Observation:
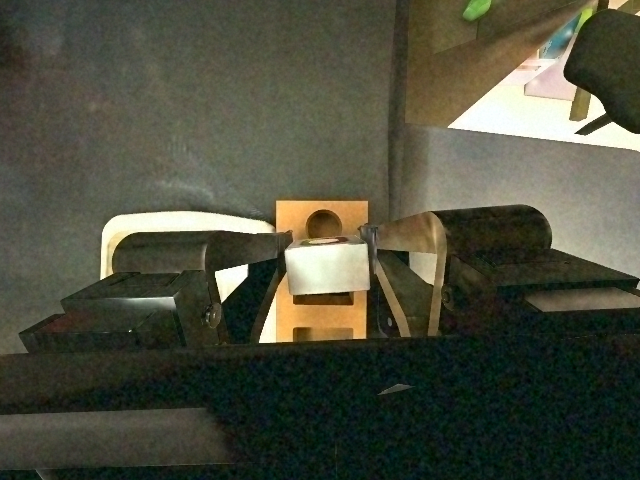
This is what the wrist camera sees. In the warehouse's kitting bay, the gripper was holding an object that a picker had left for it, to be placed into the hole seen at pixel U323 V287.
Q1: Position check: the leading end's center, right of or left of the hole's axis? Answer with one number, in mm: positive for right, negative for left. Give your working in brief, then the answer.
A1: Leading end at (326, 254), hole at (323, 287)
Gap along the axis ≈ 9.6 mm
Pushed straight in, it lands at (325, 252)
Its miss has a component of 2.4 px right
Scale that way ≈ 1.51 px/mm
Offset = 2.4 / 1.51 = 1.6 mm
So: 1.6
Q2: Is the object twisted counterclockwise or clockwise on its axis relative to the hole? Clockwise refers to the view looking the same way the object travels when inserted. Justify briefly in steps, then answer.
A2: Across its leading end, its midline runs from (295, 256) to (356, 251)
Matched to the hole, that would run from (295, 253) to (356, 254)
So it's rolled about 5° counterclockwise
So: counterclockwise
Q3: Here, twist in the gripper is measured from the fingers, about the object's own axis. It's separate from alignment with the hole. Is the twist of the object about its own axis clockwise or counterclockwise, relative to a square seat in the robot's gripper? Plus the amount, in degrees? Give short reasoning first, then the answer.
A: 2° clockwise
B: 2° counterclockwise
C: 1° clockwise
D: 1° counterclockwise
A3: Across its leading end, its midline runs from (295, 256) to (356, 251)
Square in the fingers, that would run from (295, 255) to (356, 252)
So it's rolled about 2° counterclockwise
So: B
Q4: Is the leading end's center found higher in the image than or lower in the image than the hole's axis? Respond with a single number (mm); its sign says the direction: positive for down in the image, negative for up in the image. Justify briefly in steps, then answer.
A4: Leading end at (326, 254), hole at (323, 287)
Gap along the axis ≈ 9.6 mm
Pushed straight in, it lands at (325, 252)
Its miss has a component of 34.2 px up in the image
Scale that way ≈ 1.51 px/mm
Offset = 34.2 / 1.51 = 22.6 mm
So: -22.6
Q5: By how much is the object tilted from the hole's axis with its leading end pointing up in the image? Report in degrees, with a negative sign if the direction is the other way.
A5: 6
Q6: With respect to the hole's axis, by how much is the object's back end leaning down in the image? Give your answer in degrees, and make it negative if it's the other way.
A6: 6
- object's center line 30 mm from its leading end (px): (326, 266)
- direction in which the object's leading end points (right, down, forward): [0.02, -0.13, 0.99]
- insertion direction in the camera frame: [0.01, -0.03, 1.00]
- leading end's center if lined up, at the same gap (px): (323, 291)
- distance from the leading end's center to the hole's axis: 22.8 mm
